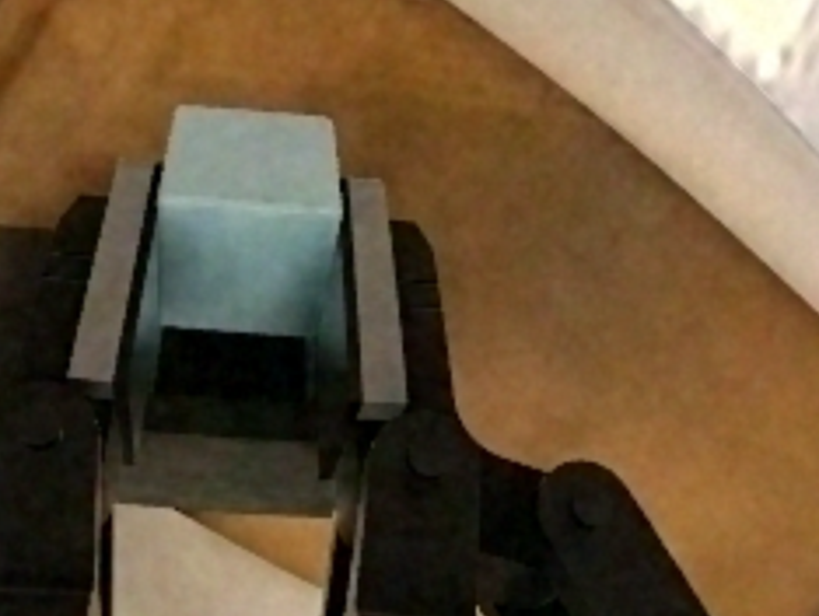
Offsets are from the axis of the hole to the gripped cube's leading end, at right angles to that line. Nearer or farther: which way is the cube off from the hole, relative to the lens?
Farther
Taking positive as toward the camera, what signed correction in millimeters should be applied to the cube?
+4.5 mm
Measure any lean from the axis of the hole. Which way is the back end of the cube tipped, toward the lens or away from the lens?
Away from the lens
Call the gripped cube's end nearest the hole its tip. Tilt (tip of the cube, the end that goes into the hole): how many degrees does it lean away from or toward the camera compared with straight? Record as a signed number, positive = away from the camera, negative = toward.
-4°
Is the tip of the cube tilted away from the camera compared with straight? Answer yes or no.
no
